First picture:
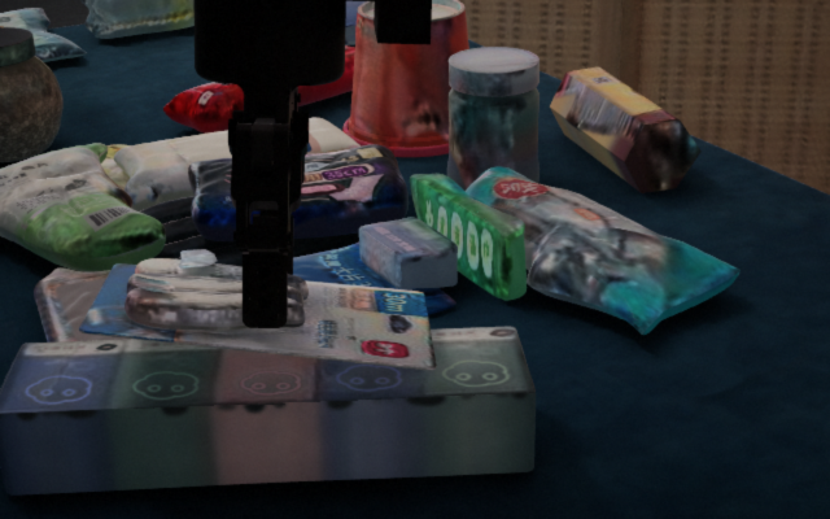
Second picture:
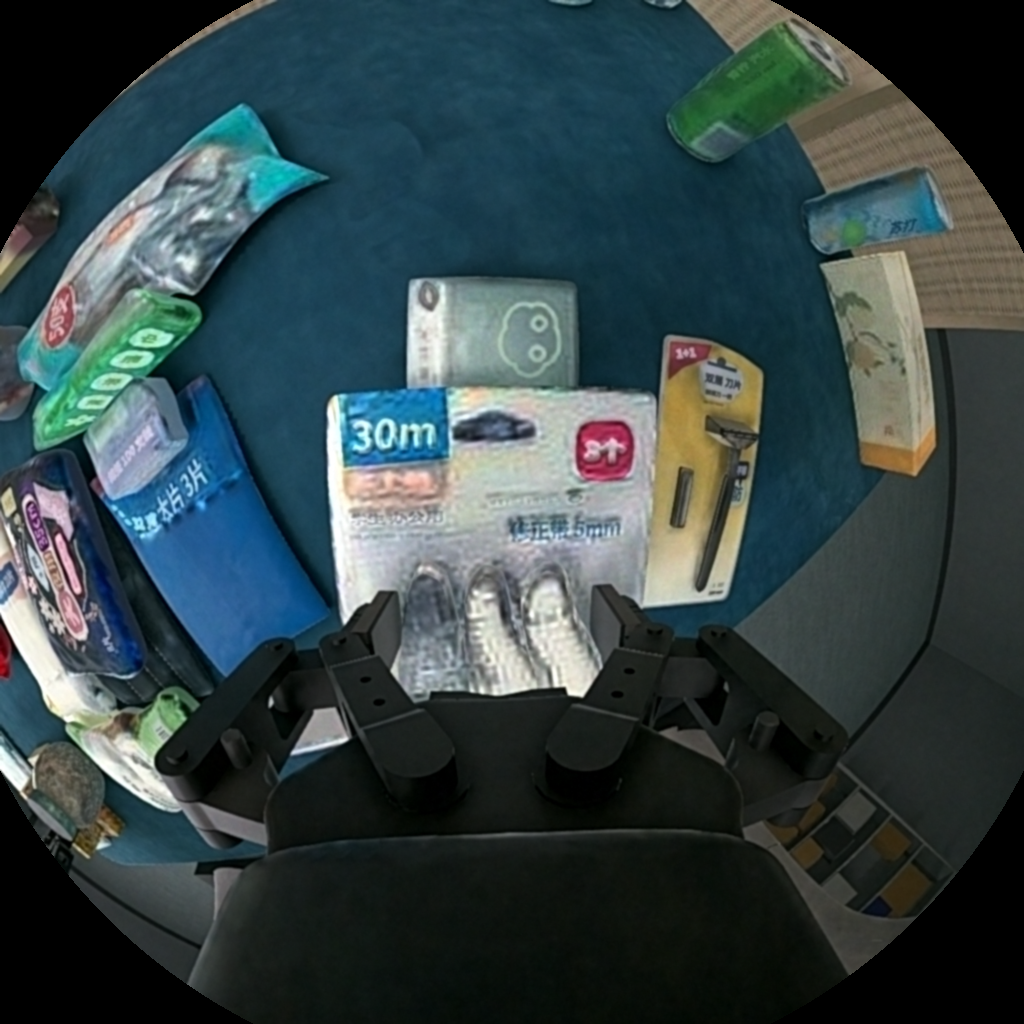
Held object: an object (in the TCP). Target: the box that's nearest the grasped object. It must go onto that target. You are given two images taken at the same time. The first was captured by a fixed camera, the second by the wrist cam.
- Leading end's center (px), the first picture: (263, 314)
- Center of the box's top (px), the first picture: (267, 366)
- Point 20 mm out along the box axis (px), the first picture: (264, 333)
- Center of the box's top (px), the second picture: (496, 581)
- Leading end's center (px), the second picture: (496, 611)
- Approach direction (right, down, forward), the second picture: [-0.22, -0.24, 0.94]
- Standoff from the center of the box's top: 28.3 mm
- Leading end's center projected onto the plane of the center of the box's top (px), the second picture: (485, 582)
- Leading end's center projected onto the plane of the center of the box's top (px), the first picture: (267, 361)
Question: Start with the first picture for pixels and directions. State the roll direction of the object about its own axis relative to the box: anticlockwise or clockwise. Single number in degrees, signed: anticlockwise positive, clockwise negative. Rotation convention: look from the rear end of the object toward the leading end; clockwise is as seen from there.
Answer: 0
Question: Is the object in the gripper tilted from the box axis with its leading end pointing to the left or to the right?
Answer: Left
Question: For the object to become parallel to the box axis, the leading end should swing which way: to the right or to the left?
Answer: Right
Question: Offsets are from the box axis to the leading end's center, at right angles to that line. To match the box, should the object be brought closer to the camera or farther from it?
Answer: Closer
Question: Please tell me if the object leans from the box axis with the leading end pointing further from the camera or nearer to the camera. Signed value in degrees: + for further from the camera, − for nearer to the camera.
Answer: -9
